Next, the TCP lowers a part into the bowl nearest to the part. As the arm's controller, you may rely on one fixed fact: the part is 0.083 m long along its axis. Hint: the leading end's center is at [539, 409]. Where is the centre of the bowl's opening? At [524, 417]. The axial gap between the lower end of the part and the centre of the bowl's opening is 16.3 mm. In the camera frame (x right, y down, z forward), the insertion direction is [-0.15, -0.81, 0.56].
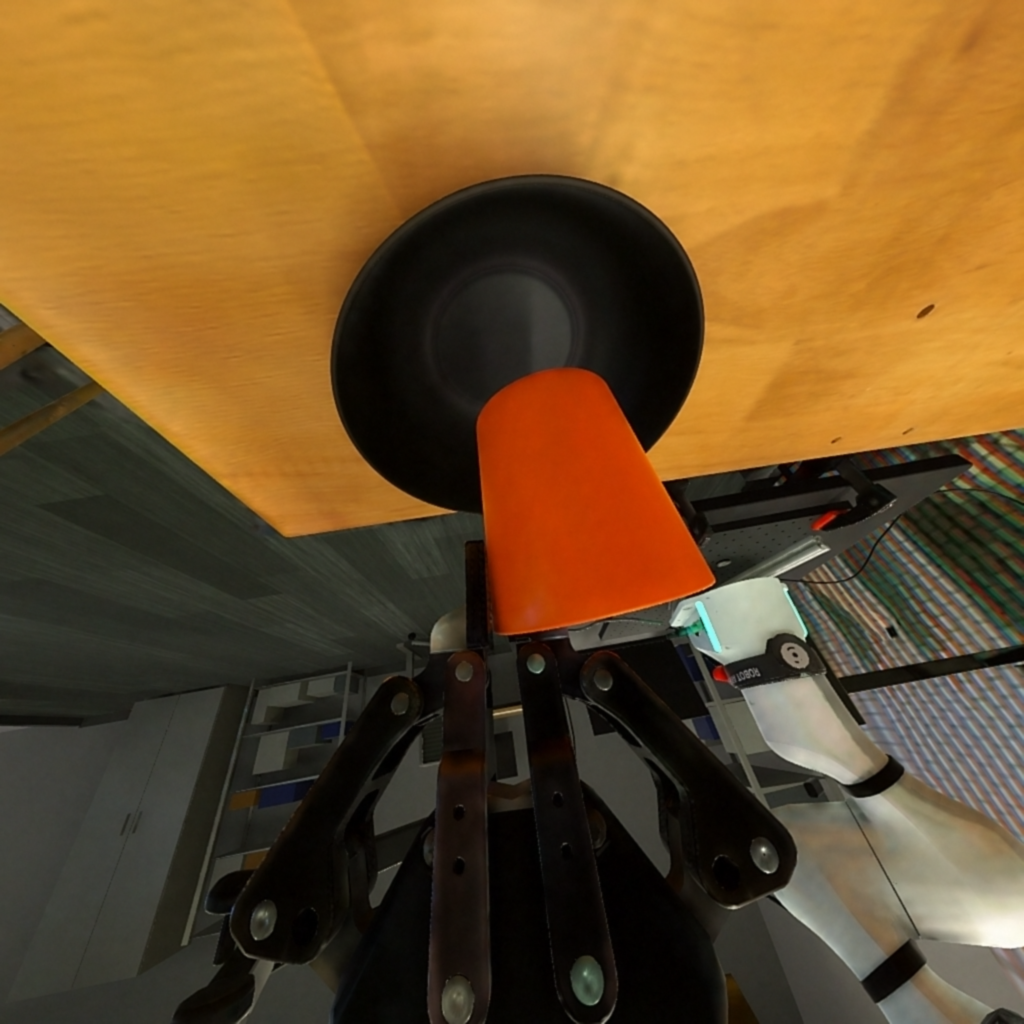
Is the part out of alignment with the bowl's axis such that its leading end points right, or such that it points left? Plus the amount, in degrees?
0 deg

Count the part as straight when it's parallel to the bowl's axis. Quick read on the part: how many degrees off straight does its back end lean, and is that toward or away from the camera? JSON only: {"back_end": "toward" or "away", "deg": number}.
{"back_end": "away", "deg": 20}

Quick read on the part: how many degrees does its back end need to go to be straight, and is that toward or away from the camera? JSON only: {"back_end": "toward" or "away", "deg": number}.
{"back_end": "toward", "deg": 20}

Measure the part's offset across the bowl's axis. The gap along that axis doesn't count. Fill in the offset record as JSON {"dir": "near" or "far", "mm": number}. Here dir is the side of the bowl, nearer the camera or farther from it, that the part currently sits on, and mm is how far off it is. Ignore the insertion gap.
{"dir": "near", "mm": 15.4}

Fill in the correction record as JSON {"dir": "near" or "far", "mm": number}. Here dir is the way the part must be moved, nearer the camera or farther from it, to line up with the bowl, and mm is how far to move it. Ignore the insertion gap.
{"dir": "far", "mm": 15.4}

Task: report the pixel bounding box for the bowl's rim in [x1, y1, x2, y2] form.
[337, 184, 700, 514]

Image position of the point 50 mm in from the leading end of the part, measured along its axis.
[572, 519]

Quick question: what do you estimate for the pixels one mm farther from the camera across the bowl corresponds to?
1.6

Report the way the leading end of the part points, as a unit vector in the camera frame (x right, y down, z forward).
[-0.24, -0.94, 0.24]

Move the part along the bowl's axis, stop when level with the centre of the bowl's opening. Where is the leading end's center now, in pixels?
[532, 386]

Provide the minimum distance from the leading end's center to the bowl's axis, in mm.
17.3 mm
